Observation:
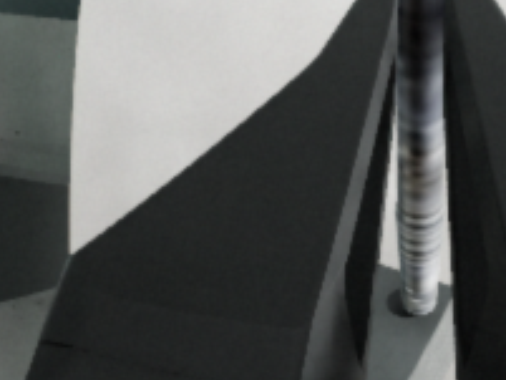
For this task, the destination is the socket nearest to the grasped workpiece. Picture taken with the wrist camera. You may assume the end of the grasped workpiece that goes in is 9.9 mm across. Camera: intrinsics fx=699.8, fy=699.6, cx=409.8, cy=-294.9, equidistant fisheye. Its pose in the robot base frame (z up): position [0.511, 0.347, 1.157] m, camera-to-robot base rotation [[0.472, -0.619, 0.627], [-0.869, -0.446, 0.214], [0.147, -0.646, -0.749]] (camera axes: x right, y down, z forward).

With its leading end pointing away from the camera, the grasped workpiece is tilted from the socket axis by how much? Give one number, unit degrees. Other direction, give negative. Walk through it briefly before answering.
If it were straight, the grasped workpiece would be seen about 30° from end-on
It's seen about 28° from end-on
Its back end leans 30 - 28 = 2° toward the camera, so its leading end points away from the camera
Answer: 2
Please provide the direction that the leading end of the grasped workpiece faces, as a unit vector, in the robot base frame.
[-0.46, -0.39, -0.80]
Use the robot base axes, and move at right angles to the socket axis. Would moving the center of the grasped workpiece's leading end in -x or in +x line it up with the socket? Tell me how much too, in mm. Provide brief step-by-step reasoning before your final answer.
Move right ≈ -3.4 mm, along [0.52, -0.84, 0.14]
Move away from the camera ≈ 4.5 mm, along [0.71, 0.34, -0.62]
x: -3.4 × 0.52 + 4.5 × 0.71 = 1.4 mm
Answer: +x, 1.4 mm
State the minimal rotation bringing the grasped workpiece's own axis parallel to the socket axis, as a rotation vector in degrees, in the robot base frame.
[-2, 2, 1]
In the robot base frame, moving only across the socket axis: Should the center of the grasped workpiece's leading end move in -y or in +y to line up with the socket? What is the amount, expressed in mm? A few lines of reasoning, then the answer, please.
Move right ≈ -3.4 mm, along [0.52, -0.84, 0.14]
Move away from the camera ≈ 4.5 mm, along [0.71, 0.34, -0.62]
y: -3.4 × -0.84 + 4.5 × 0.34 = 4.4 mm
Answer: +y, 4.4 mm
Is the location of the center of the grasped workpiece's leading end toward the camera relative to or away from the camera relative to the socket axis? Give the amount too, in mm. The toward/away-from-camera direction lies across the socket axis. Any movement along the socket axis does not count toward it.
toward, 4.5 mm
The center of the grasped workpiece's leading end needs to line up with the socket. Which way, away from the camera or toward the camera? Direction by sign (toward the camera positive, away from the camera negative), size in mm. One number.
-4.5
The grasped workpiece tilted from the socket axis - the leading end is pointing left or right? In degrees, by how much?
left, 2°
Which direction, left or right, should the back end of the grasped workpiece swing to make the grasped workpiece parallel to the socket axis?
left
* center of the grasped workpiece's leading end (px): (419, 304)
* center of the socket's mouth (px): (406, 302)
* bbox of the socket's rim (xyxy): [386, 287, 425, 317]
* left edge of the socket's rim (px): (386, 303)
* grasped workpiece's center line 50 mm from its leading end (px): (420, 202)
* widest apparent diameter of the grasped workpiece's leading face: 33 px
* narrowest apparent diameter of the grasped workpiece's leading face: 26 px
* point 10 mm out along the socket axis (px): (404, 284)
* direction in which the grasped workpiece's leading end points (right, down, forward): [0.00, 0.97, 0.23]
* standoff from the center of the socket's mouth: 6.3 mm
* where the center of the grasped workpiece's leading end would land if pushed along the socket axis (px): (419, 314)
